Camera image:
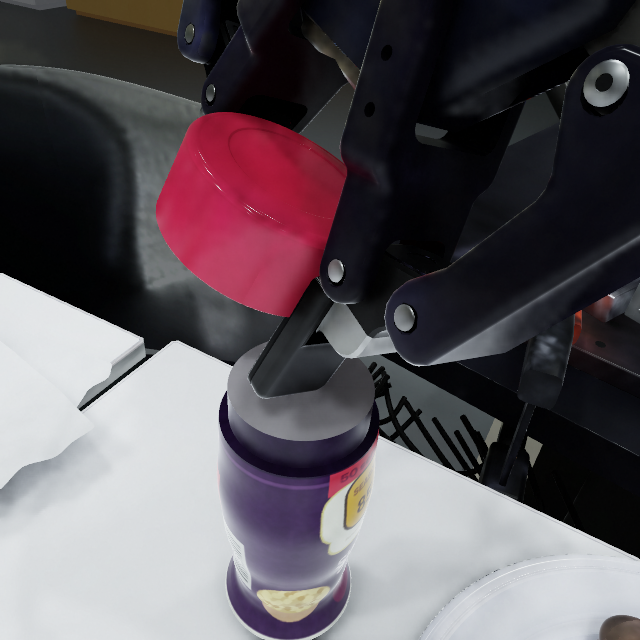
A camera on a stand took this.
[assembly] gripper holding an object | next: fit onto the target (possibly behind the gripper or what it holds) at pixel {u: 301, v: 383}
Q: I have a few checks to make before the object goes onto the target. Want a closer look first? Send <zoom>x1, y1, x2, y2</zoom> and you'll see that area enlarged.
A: <zoom>70, 120, 460, 510</zoom>
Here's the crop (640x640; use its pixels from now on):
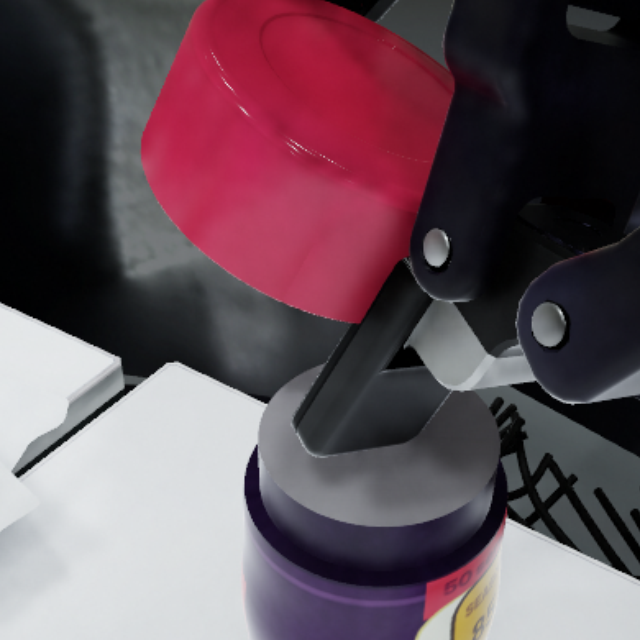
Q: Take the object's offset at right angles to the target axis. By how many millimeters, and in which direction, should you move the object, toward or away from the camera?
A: 3.9 mm toward the camera
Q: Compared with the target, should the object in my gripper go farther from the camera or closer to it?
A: It should go closer to the camera.
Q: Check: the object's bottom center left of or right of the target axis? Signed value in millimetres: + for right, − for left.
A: -12.8
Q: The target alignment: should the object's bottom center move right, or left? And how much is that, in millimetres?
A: Right, 12.8 mm
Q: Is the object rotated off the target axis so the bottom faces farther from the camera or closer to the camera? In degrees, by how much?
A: Farther, 3°
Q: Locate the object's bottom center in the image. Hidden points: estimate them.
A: [307, 202]
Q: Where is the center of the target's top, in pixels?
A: [380, 432]
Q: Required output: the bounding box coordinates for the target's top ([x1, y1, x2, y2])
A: [257, 356, 500, 526]
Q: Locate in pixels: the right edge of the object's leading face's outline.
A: [455, 264]
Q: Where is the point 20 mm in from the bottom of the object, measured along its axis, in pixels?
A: [367, 92]
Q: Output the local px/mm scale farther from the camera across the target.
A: 4.0
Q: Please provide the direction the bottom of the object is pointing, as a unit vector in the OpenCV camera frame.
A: [-0.47, 0.68, 0.56]
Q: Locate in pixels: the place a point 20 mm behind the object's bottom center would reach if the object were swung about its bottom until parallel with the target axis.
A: [308, 75]
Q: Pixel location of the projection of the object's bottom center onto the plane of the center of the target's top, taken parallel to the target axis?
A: [307, 415]
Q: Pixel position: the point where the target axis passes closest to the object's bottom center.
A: [394, 220]
